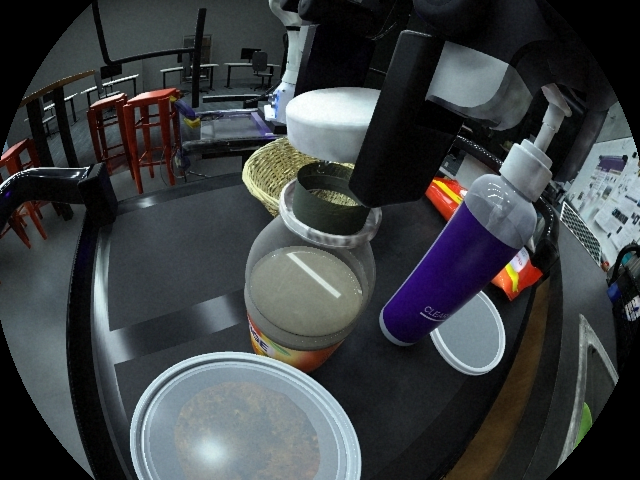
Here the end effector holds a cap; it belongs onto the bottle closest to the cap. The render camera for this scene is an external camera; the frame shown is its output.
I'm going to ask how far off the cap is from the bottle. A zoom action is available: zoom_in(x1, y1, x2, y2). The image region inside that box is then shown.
zoom_in(230, 60, 430, 260)
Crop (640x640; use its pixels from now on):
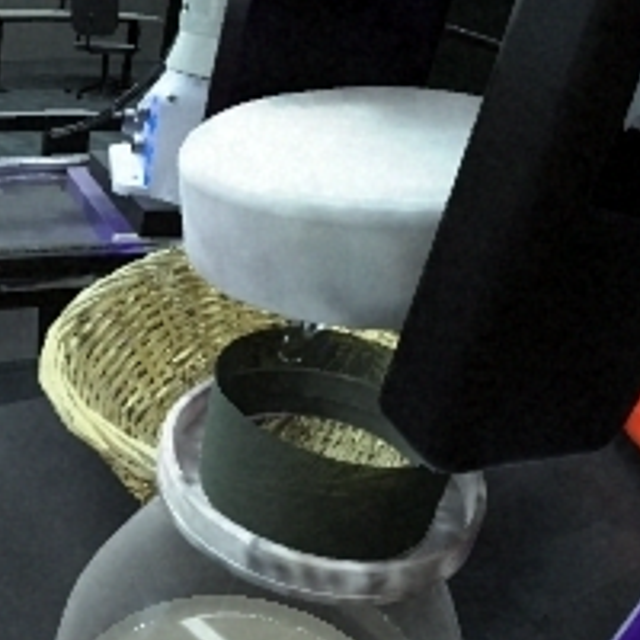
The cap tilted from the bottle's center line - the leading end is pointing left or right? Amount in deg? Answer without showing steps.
Right, 12°
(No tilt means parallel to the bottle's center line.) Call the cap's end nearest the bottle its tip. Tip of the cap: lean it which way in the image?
Left
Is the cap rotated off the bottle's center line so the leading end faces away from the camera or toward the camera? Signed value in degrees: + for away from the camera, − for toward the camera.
10
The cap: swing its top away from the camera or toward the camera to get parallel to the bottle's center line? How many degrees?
Away, 10°
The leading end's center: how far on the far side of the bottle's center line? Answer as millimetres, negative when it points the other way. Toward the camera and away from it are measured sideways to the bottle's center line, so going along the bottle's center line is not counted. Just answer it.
-0.4
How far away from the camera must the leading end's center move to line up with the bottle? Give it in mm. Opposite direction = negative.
0.4
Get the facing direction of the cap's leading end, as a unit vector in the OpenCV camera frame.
[0.04, 0.62, 0.78]
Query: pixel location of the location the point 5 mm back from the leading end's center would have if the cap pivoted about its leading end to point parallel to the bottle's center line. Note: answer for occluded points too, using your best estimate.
[405, 176]
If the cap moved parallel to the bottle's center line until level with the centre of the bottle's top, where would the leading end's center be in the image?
[325, 449]
